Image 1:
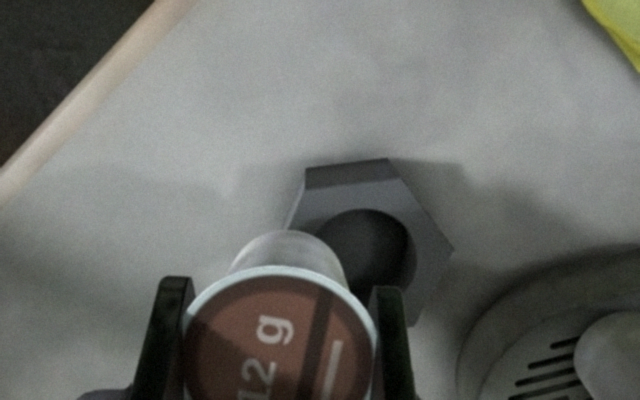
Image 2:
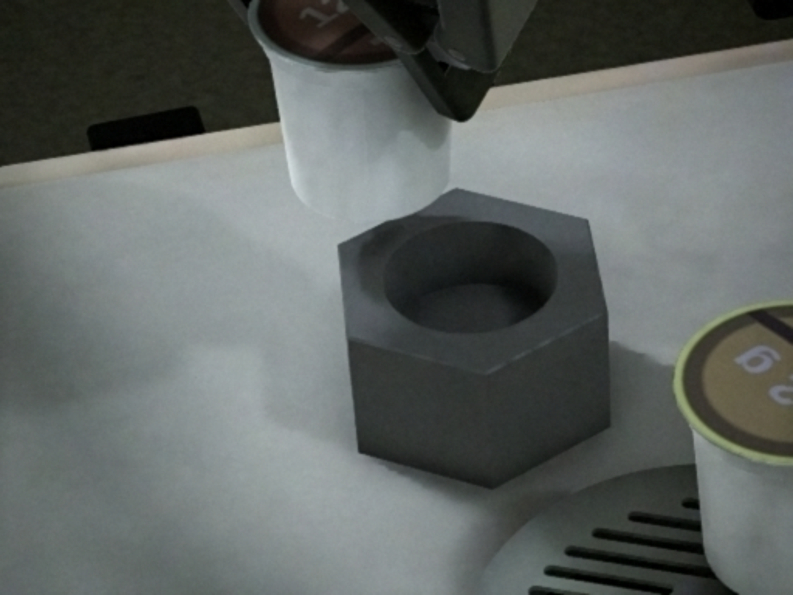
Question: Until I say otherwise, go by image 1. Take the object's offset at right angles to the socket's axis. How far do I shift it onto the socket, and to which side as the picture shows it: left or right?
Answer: 25.4 mm to the right

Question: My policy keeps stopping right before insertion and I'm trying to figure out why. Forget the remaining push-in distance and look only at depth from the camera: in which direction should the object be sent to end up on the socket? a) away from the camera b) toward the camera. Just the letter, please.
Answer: a

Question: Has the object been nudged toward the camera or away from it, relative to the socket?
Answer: Toward it

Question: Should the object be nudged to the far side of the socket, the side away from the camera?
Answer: Yes
